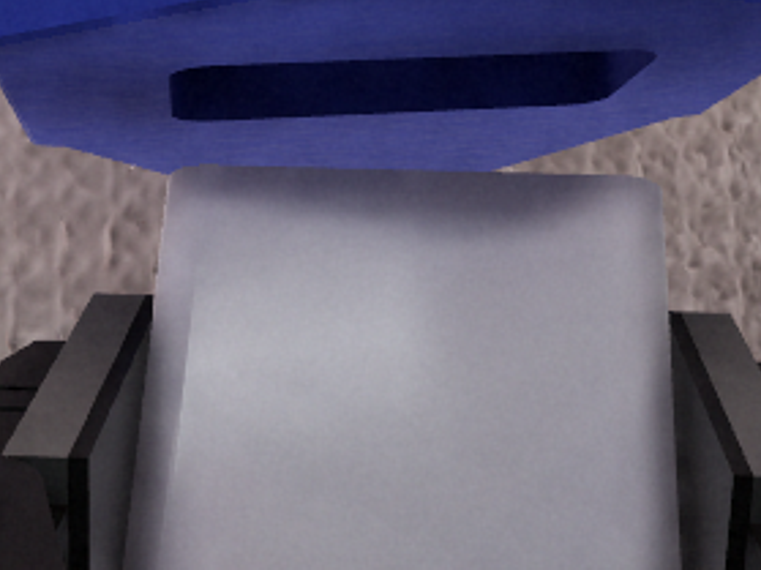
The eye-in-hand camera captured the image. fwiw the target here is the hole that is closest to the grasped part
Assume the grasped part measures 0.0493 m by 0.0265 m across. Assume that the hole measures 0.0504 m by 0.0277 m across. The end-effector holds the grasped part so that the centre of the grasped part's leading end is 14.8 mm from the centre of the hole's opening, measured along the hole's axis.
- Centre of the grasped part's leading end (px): (416, 221)
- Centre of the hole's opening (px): (407, 87)
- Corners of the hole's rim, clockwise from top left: (167, 67), (668, 48), (600, 103), (171, 123)
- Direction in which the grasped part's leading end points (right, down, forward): [0.01, -0.88, 0.48]
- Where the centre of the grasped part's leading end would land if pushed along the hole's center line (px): (406, 84)
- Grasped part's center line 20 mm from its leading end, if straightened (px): (430, 417)
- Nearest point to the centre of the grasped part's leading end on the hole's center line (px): (417, 223)
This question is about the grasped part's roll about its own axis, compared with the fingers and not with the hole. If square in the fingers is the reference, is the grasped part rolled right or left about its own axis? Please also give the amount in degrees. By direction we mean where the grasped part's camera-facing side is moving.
1 degree left
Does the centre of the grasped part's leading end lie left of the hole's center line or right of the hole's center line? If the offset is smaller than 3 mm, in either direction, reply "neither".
neither
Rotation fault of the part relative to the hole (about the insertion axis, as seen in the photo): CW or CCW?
CCW
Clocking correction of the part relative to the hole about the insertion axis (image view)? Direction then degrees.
CW 8 deg
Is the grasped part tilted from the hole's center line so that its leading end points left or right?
Right
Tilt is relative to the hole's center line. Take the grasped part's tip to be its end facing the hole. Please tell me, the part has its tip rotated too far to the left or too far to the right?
Too far to the right.
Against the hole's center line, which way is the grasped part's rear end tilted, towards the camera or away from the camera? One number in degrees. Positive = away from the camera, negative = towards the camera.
-15
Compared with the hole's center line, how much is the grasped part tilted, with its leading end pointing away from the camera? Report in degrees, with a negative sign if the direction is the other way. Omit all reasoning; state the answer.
+15
